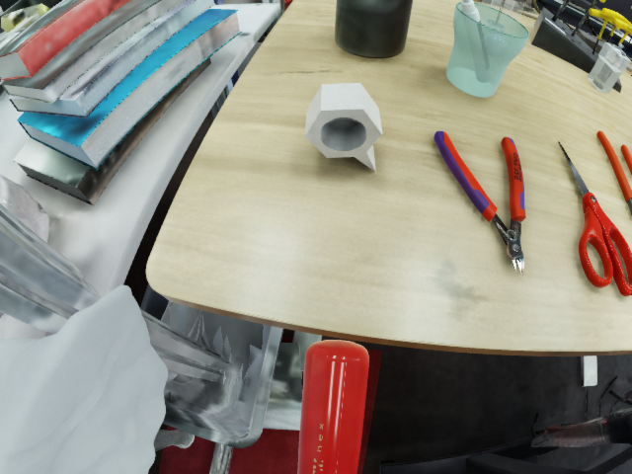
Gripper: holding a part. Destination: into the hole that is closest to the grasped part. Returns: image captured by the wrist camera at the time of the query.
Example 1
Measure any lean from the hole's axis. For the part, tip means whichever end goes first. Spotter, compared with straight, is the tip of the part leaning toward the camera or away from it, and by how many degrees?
Toward the camera, 14.8°
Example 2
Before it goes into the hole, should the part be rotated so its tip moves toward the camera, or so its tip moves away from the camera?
It should be rotated so its tip moves away from the camera.
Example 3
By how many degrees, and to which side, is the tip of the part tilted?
3.5° to the right
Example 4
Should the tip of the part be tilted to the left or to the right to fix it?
The tip should be tilted to the left.
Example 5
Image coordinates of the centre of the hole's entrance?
(343,135)
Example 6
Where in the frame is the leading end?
(338,340)
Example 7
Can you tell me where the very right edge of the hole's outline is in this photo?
(367,135)
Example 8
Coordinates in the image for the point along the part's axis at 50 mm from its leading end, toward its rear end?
(329,443)
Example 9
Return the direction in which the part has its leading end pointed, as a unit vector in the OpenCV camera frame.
[0.07, -0.97, 0.22]
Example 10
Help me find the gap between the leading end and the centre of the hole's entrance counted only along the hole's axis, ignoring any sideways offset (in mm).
124 mm
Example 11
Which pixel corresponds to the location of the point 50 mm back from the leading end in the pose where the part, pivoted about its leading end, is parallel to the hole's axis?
(335,451)
